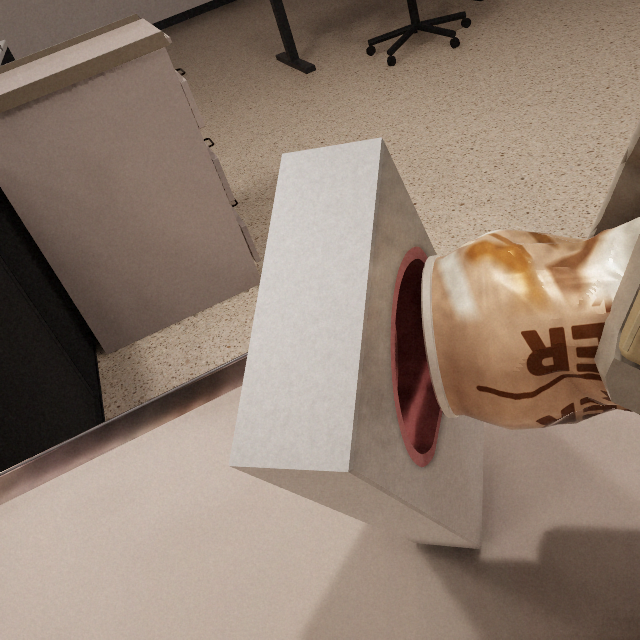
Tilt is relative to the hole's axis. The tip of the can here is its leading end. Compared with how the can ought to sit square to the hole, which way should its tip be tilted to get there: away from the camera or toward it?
Away from the camera

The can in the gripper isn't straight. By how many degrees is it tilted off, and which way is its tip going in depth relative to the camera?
2°, tip toward the camera

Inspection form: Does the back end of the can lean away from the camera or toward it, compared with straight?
The back end leans 2° away from the camera.

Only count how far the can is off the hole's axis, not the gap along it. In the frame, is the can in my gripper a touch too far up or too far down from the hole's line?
up

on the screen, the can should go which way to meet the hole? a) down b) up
a

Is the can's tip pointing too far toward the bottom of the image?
Yes

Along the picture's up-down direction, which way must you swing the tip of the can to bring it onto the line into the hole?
Upward

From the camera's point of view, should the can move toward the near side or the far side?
Toward the near side.

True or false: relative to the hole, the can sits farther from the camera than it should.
True
